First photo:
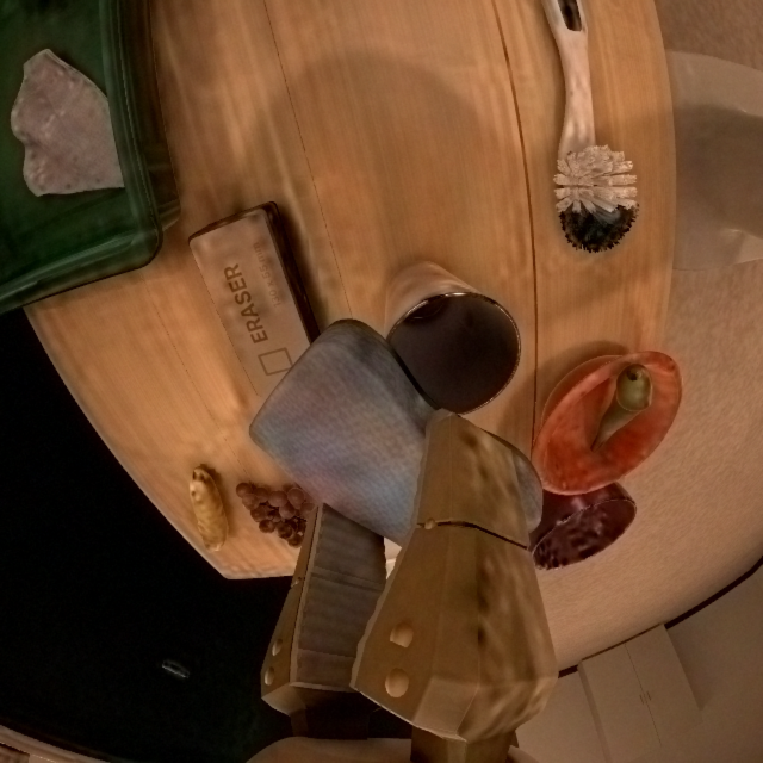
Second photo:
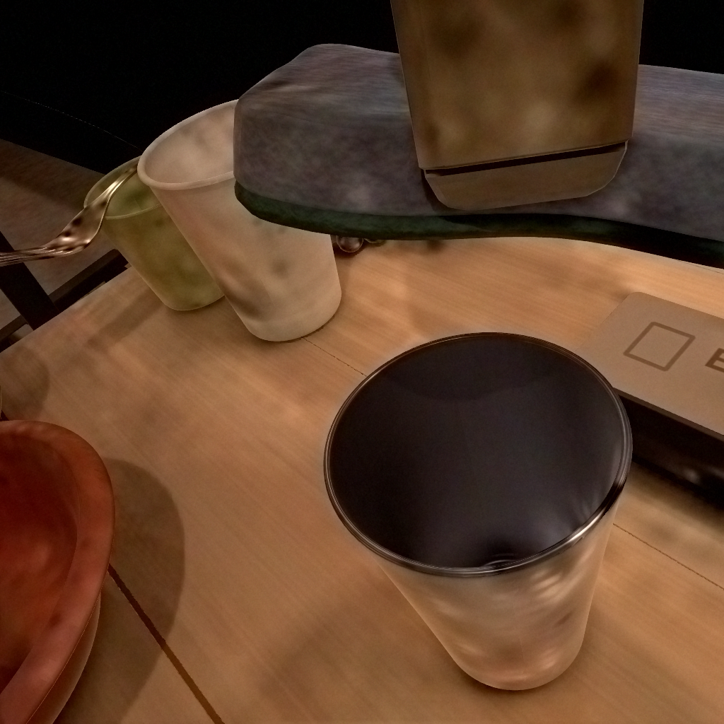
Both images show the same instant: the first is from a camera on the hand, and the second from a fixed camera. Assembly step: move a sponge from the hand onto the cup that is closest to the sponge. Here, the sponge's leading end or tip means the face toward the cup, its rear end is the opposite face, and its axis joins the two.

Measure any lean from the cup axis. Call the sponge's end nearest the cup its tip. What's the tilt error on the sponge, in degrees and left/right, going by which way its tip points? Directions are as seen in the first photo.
18° right

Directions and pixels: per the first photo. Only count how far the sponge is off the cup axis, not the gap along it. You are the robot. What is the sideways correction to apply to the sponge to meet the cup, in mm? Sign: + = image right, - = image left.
+33.8 mm

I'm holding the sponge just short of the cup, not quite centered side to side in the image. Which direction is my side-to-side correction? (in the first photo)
Rightward.

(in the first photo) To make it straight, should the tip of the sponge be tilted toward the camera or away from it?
The tip should be tilted 7° toward the camera.

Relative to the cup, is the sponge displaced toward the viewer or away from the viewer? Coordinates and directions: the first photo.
Away from the viewer
